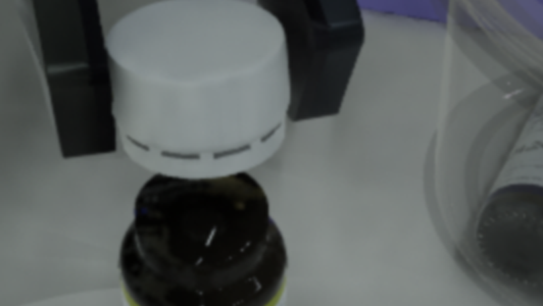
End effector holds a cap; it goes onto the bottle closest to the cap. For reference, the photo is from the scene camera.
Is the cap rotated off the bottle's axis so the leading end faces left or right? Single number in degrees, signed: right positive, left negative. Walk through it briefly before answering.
Leading end at (203,132)
10 mm back along its center line: (197,61)
If it were straight, that would be at (202,69)
The difference has a component of 4.3 px left
At about 8.43 px/mm, that's 4.3 / 8.43 = 0.5 mm
Its tail end leans asin(0.5 / 10) = 3° that way, so its leading end points right
=> 3

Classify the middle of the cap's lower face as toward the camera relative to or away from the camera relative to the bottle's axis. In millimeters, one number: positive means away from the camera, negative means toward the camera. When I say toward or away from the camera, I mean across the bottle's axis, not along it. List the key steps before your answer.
Leading end at (203,132), bottle at (201,208)
Gap along the axis ≈ 13.6 mm
Pushed straight on, it lands at (205,206)
Its miss has a component of 1.8 px away from the camera
Scale that way ≈ 5.37 px/mm
Offset = 1.8 / 5.37 = 0.3 mm
=> 0.3

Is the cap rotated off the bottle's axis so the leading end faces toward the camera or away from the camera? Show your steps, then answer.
Leading end at (203,132)
10 mm back along its center line: (197,61)
If it were straight, that would be at (202,69)
The difference has a component of 9.4 px away from the camera
At about 5.43 px/mm, that's 9.4 / 5.43 = 1.7 mm
Its tail end leans asin(1.7 / 10) = 10° that way, so its leading end points toward the camera
=> toward
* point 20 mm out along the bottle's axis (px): (198,94)
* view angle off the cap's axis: 57°
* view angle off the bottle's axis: 43°
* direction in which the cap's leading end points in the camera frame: [0.00, 0.75, 0.66]
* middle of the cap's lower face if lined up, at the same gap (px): (199,134)
